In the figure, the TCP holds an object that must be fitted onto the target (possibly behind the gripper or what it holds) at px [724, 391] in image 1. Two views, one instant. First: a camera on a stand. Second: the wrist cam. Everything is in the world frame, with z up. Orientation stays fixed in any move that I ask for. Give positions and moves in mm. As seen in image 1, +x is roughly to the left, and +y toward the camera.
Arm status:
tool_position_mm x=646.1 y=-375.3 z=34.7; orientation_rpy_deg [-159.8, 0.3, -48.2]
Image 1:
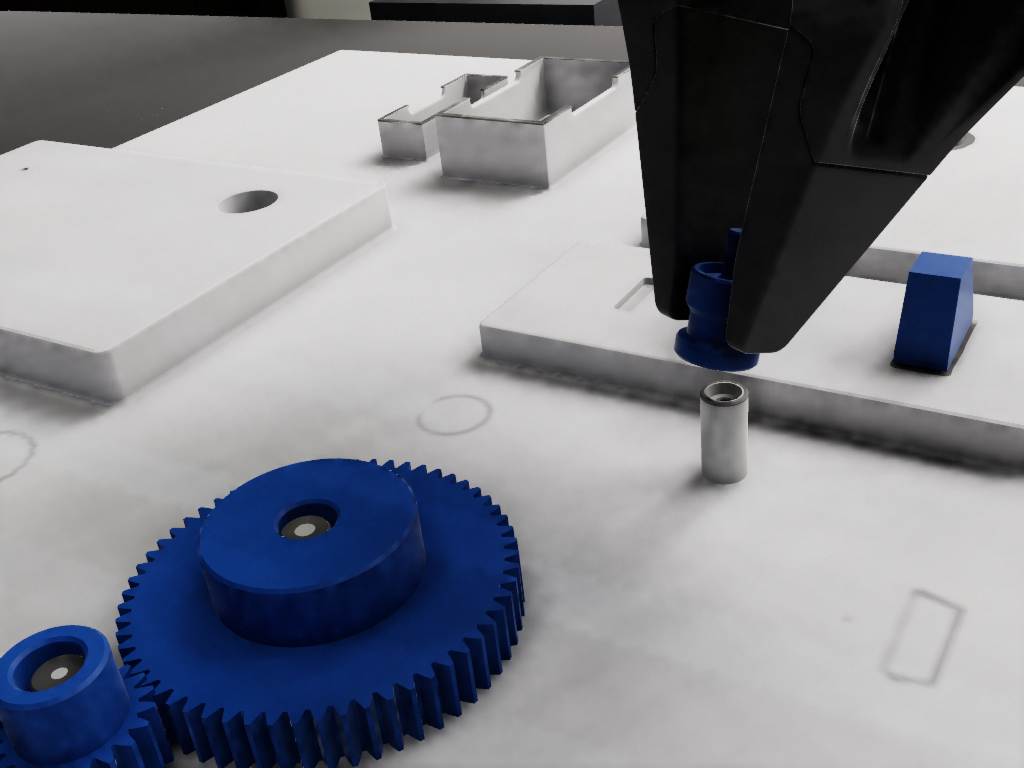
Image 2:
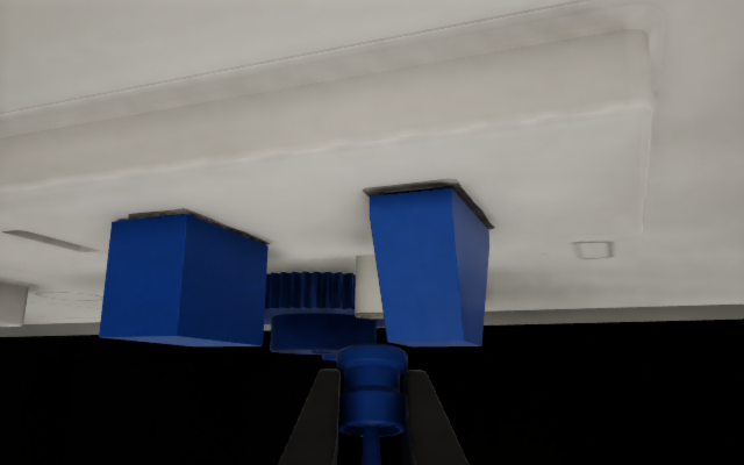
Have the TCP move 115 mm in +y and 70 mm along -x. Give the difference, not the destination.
x=-70.0 y=115.0 z=0.0

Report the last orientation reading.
[-159.8, 0.3, -48.2]
